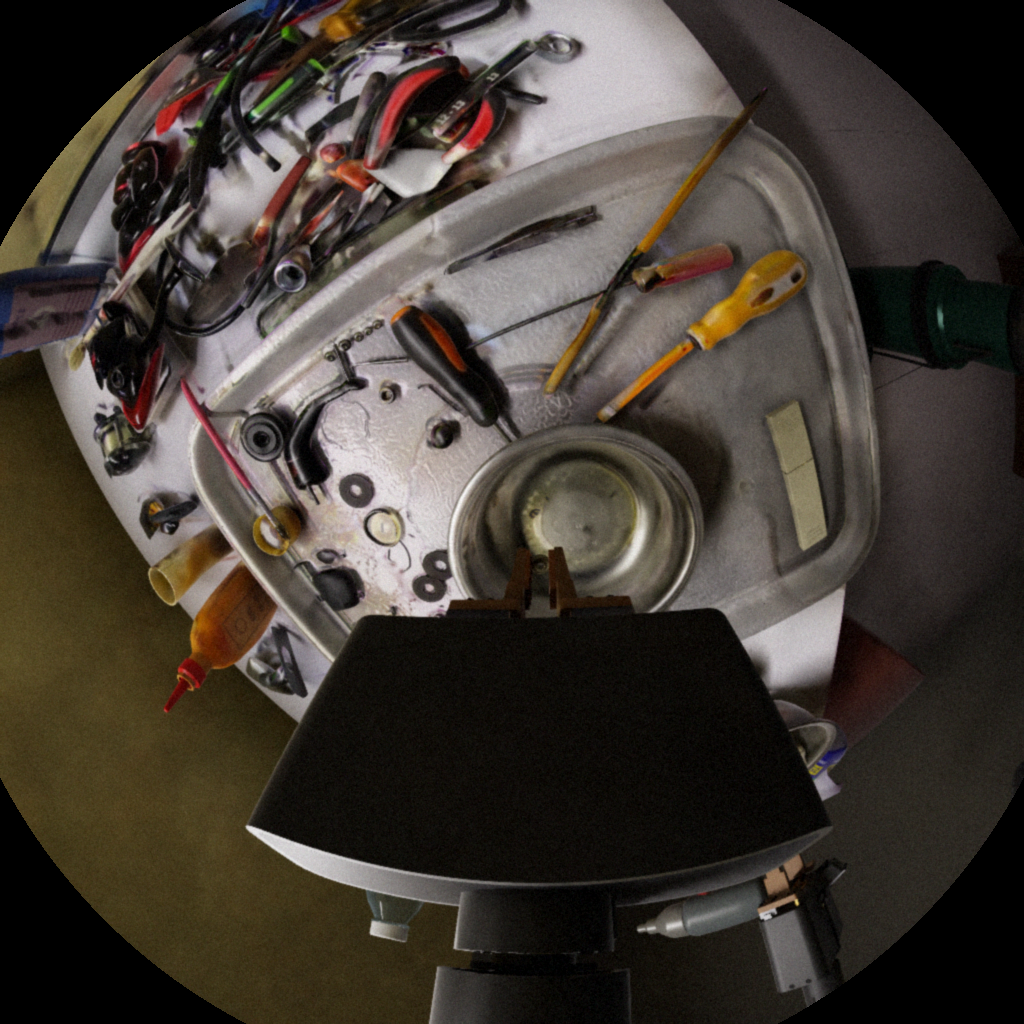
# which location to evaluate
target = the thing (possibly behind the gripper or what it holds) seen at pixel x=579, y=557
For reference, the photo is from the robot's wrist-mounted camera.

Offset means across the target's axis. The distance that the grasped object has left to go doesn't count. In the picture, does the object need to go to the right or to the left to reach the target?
It needs to go to the right.

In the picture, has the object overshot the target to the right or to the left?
It has overshot to the left.
